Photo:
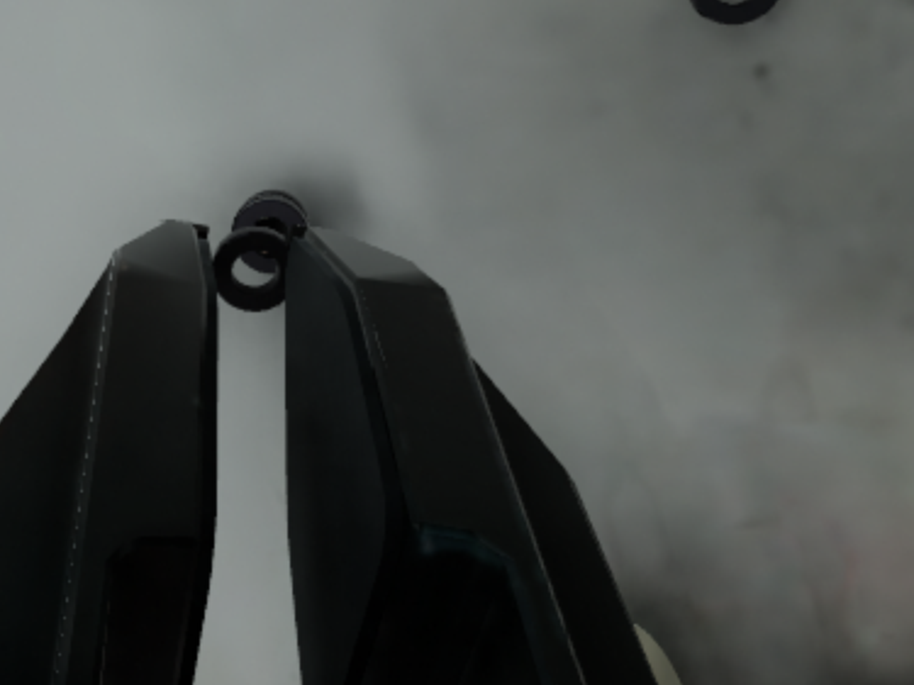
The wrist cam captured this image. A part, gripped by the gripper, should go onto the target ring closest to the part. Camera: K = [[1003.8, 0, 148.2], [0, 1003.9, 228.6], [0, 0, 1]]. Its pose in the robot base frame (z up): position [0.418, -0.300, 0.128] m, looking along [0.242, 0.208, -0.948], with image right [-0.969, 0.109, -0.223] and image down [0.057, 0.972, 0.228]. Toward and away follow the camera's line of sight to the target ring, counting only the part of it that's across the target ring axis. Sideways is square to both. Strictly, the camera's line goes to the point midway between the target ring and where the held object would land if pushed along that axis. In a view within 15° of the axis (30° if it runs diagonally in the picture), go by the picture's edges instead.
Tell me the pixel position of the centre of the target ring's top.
(270, 237)
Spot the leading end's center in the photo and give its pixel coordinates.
(254, 265)
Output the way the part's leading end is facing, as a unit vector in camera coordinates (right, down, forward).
[0.05, -0.35, 0.94]
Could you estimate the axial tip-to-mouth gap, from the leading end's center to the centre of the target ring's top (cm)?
1.40
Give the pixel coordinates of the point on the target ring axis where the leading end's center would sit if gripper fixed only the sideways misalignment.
(256, 267)
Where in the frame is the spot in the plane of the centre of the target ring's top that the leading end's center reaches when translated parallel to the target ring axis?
(268, 235)
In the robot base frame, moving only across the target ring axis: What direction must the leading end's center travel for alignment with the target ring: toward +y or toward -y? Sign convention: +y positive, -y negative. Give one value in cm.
0.03
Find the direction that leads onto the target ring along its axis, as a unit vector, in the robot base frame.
[0.00, 0.00, -1.00]
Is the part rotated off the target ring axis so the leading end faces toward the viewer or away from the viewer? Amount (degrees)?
Can't tell exactly from this view: somewhere between 23 degrees toward and 7 degrees away. I'd look again from closer, or from another side.
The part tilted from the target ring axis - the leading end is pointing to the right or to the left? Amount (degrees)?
Hard to tell from this view: probably between 16 degrees left and 13 degrees right. A closer look or another angle would help.
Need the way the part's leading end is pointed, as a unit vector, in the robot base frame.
[0.16, -0.14, -0.98]
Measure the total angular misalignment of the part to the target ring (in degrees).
12
